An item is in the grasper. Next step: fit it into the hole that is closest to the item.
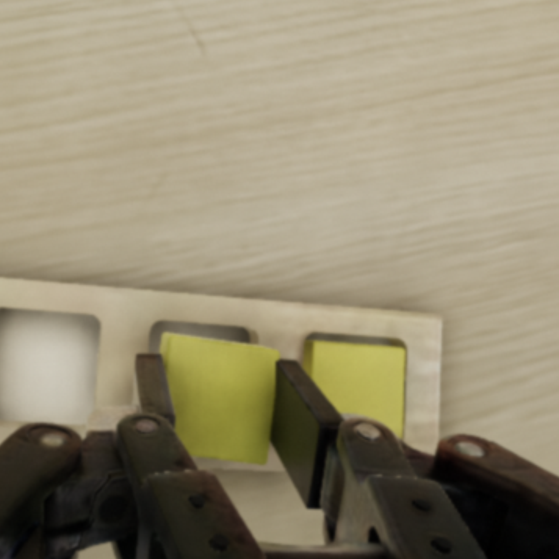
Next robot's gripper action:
Turn the item 3.5 degrees counterclockwise, as seen from its rear end. Then push it straight in.
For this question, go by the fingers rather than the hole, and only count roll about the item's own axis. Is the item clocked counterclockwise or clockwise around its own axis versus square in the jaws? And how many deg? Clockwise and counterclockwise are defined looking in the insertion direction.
5.9 degrees clockwise
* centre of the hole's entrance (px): (201, 380)
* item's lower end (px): (206, 391)
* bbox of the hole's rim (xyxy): [141, 319, 259, 441]
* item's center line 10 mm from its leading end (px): (213, 396)
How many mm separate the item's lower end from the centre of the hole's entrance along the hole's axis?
Hard to tell when looking along the axis: about 5 to 26 mm. A side view would settle it.
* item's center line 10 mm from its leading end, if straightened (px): (214, 396)
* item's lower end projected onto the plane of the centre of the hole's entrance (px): (196, 384)
